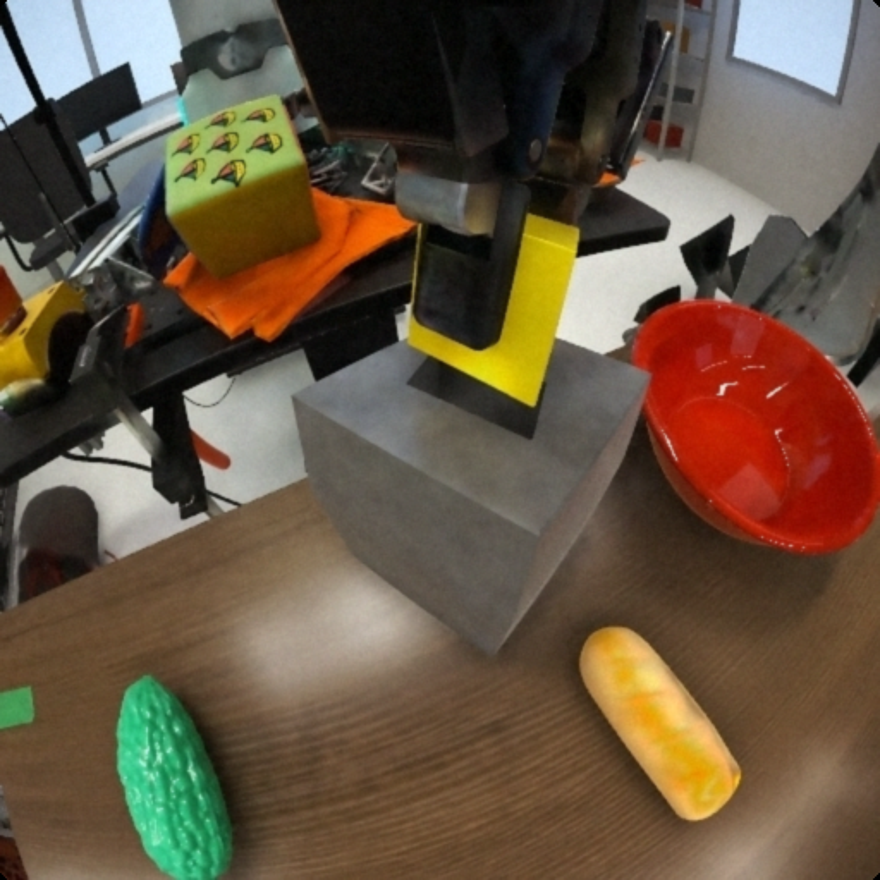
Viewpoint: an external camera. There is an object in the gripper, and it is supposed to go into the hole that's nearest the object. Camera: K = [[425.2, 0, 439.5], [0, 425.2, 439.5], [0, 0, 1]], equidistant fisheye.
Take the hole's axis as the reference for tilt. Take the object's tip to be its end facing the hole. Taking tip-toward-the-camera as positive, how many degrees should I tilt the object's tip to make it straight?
3 degrees

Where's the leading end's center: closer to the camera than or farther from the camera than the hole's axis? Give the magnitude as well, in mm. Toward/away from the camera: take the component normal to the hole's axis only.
0.2 mm farther

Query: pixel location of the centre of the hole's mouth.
x=478, y=382

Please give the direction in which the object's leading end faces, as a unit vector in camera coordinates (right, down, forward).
[-0.11, 0.75, 0.66]

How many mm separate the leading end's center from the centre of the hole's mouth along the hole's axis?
10.5 mm

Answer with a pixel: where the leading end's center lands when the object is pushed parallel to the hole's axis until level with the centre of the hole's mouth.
x=477, y=382

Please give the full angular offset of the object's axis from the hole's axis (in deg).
5
